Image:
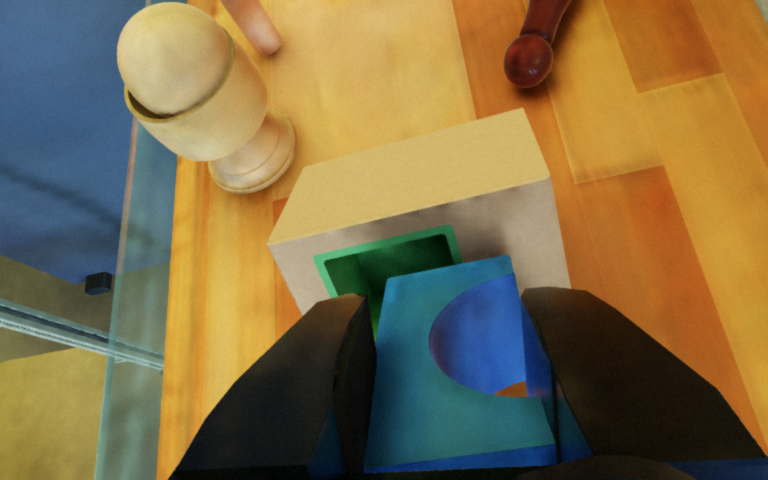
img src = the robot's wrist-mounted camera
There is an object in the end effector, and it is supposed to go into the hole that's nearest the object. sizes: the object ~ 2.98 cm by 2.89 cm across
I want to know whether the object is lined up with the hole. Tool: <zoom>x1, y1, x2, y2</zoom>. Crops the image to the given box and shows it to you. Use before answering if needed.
<zoom>220, 50, 650, 480</zoom>
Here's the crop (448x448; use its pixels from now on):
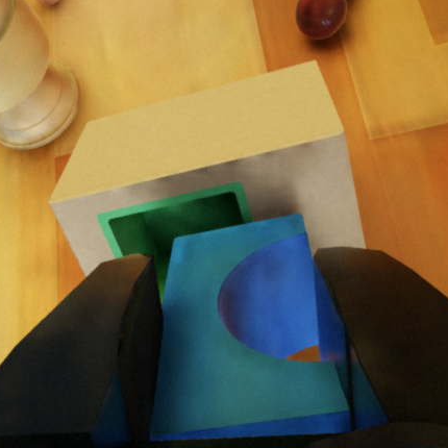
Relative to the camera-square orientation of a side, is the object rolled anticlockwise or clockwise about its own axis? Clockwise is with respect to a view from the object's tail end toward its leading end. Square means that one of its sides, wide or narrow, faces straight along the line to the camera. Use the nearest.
anticlockwise
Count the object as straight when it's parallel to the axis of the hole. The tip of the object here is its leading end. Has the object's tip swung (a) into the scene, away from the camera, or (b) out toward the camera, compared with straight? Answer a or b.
a
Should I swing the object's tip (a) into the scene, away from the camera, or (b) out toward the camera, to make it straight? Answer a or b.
b
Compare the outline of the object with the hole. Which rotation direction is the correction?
Counterclockwise
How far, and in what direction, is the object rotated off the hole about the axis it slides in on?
2 degrees clockwise
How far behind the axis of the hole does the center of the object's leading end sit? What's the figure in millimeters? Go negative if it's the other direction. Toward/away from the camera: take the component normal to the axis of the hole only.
2.7
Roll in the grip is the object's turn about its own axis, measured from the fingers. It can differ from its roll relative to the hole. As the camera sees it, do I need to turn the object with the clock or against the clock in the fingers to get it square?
with
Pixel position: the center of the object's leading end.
(249, 277)
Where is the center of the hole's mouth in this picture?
(187, 256)
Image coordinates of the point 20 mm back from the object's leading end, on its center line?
(252, 329)
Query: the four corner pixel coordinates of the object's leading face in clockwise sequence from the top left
(172, 236), (302, 210), (323, 317), (202, 337)
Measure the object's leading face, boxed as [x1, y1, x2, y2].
[172, 210, 323, 337]
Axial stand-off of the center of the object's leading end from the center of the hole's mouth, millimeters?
4.2 mm
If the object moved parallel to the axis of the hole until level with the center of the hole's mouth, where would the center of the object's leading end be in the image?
(248, 266)
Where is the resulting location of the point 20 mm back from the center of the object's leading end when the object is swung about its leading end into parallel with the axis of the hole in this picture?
(252, 340)
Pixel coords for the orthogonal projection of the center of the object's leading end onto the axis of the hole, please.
(186, 267)
